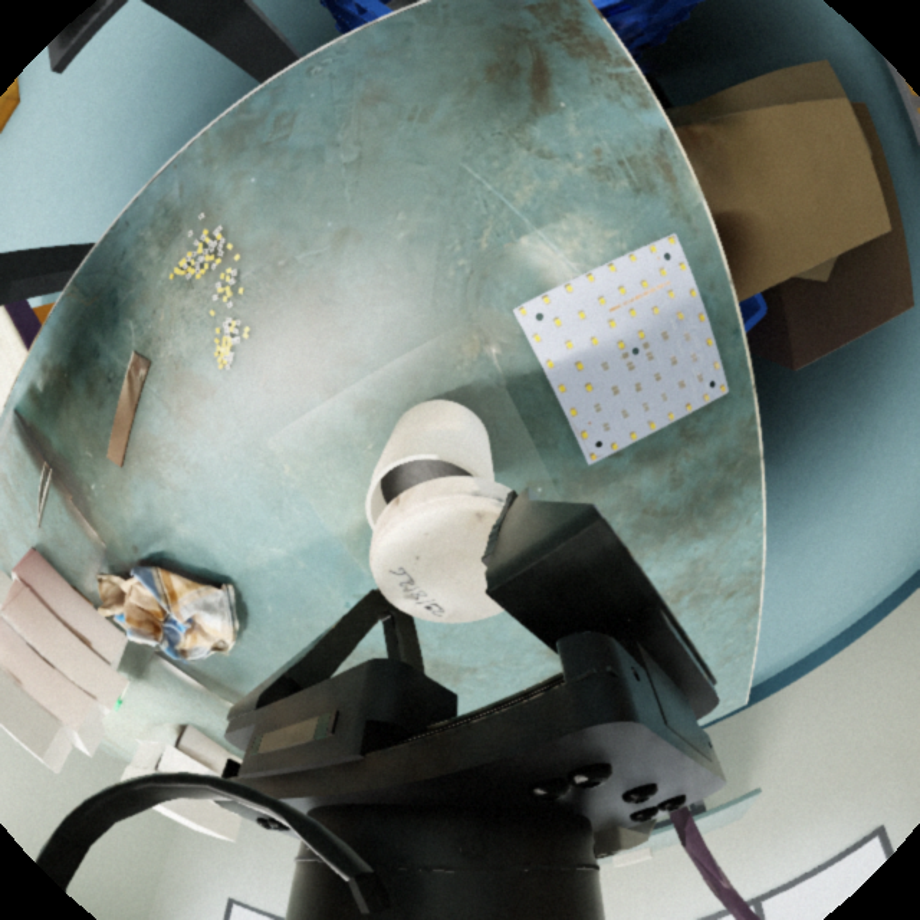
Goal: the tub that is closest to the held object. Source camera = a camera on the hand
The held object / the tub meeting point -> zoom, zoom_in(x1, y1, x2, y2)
zoom_in(370, 370, 650, 650)
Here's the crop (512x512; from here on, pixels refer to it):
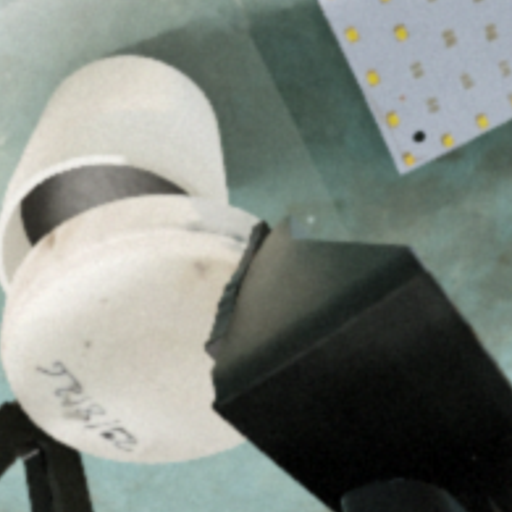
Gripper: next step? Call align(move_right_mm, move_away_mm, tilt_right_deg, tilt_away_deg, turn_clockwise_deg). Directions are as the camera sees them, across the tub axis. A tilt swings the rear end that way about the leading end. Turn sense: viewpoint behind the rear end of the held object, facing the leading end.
align(-11.2, -2.4, -6, -5, 0)
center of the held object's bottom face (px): (158, 319)
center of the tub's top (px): (110, 263)
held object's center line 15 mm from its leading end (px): (163, 371)
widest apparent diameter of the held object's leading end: 301 px
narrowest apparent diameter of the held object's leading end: 221 px
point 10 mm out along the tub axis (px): (106, 289)
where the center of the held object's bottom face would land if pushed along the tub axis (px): (159, 277)
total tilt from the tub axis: 8°
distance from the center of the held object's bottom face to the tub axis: 11.5 mm
